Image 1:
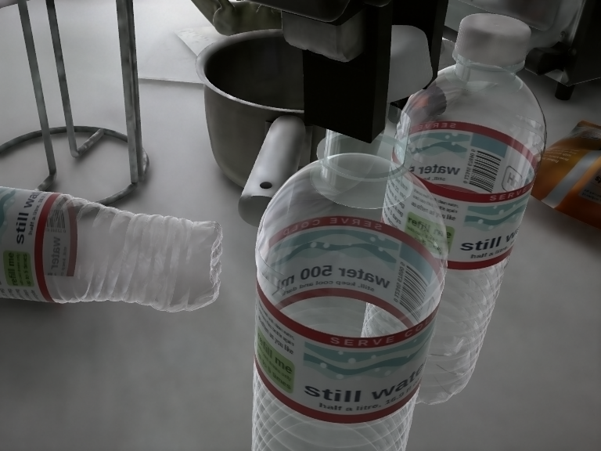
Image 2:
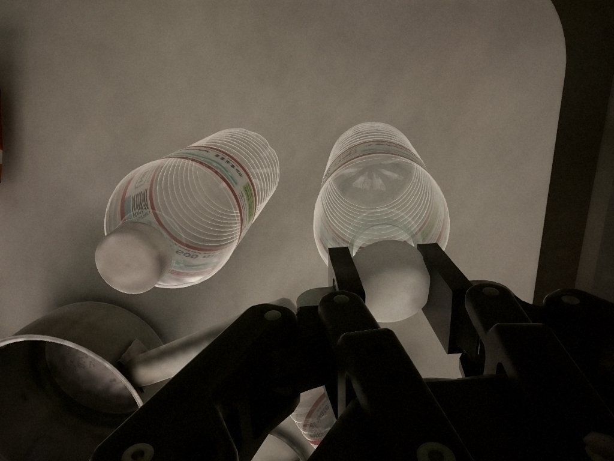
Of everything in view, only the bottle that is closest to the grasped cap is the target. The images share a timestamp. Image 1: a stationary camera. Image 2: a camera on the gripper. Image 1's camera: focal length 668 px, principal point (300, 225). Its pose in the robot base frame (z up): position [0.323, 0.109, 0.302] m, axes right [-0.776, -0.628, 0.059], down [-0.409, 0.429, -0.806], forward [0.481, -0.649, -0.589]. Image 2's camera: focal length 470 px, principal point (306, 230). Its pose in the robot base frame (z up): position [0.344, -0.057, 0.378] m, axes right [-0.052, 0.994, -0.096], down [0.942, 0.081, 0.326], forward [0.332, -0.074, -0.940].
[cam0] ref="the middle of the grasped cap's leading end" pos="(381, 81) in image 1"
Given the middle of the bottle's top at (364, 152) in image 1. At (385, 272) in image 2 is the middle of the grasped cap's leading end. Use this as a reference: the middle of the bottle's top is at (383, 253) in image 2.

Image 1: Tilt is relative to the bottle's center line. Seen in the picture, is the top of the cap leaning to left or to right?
left
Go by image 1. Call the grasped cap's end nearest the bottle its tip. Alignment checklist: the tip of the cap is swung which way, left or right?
right
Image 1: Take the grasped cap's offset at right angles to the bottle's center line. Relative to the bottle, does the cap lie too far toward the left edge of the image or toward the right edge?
It lies too far toward the right edge.
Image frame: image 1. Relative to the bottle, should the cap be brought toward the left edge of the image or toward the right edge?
It should be brought toward the left edge.
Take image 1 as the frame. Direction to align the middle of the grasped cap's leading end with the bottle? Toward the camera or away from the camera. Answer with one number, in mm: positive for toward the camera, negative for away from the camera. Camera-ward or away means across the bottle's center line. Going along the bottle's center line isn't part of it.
-0.1
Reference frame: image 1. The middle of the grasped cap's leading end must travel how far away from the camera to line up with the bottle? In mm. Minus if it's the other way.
0.1
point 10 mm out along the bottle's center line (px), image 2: (385, 263)
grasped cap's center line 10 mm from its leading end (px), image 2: (391, 291)
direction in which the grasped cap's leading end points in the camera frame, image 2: [-0.06, -0.55, 0.83]
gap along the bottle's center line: 22.6 mm
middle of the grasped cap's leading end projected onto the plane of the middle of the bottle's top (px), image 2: (381, 249)
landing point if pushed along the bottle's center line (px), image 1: (371, 153)
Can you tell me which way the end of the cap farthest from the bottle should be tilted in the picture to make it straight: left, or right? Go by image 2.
Left
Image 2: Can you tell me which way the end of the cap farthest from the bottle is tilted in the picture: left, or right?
Right
